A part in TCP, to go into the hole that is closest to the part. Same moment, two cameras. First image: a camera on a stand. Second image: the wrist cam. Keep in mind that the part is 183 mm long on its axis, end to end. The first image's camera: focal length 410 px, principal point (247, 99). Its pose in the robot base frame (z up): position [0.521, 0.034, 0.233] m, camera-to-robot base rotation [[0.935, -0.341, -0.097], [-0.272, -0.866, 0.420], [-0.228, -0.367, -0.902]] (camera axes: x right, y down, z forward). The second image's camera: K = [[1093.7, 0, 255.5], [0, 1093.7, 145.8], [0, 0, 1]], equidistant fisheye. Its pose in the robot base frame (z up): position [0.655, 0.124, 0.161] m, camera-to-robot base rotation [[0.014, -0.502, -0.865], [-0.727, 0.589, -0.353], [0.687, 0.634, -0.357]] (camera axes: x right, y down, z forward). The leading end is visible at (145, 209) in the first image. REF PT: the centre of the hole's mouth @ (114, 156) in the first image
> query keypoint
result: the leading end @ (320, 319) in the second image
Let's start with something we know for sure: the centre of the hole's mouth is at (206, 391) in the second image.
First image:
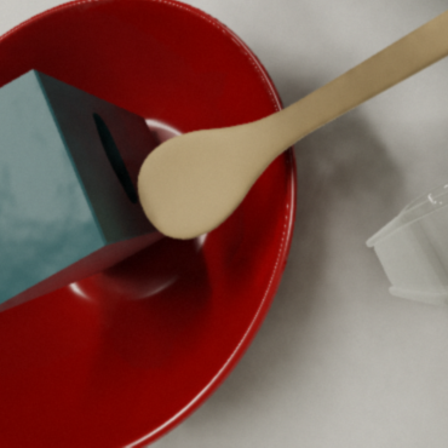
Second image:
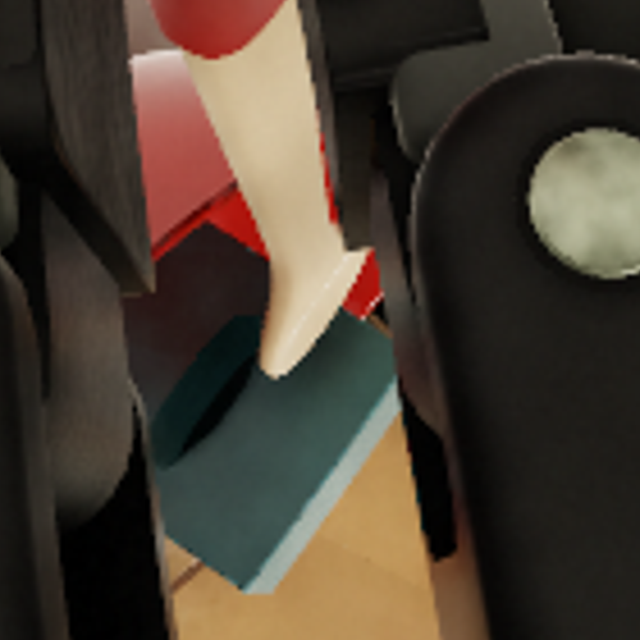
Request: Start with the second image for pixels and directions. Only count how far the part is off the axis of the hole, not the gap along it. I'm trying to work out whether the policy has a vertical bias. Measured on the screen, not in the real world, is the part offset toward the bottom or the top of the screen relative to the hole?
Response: Top

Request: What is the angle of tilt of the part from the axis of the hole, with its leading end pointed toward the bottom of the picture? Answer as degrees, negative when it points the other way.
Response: -1.2

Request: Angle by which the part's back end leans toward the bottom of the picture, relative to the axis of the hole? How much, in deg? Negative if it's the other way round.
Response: 1.2

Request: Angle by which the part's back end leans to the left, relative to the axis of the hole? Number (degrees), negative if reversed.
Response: -0.1

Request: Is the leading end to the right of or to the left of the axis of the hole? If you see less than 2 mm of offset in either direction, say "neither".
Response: Right

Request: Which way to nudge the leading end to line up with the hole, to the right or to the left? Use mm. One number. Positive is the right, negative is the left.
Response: -22
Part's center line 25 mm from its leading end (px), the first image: (218, 167)
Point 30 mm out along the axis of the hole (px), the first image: (192, 113)
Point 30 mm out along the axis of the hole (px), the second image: (176, 358)
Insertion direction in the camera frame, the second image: [0.12, 0.39, 0.91]
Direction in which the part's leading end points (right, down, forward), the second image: [0.11, 0.37, 0.92]
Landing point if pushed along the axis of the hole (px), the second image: (322, 327)
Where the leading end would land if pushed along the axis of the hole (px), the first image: (126, 220)

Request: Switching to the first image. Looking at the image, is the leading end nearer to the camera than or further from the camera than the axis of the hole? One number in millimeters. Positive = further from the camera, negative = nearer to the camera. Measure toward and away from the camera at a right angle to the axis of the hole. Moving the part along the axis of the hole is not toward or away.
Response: -16

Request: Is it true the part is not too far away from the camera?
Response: Yes
